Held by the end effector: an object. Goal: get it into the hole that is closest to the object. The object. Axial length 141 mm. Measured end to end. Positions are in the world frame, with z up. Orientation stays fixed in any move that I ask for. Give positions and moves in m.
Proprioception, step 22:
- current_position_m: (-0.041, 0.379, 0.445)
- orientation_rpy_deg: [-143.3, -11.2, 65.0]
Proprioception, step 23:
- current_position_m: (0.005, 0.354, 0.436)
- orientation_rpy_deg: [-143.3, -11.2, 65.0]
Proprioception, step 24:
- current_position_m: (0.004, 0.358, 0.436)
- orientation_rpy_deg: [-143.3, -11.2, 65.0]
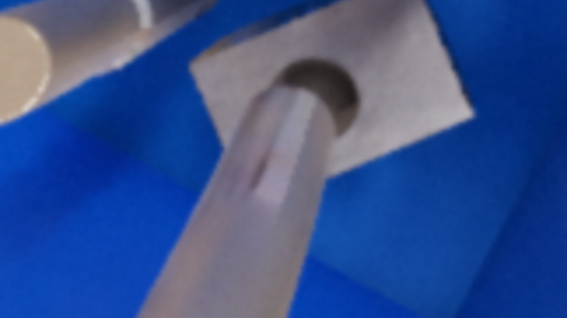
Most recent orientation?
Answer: [-143.3, -11.2, 65.0]
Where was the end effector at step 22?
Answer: (-0.041, 0.379, 0.445)
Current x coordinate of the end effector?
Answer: 0.004 m
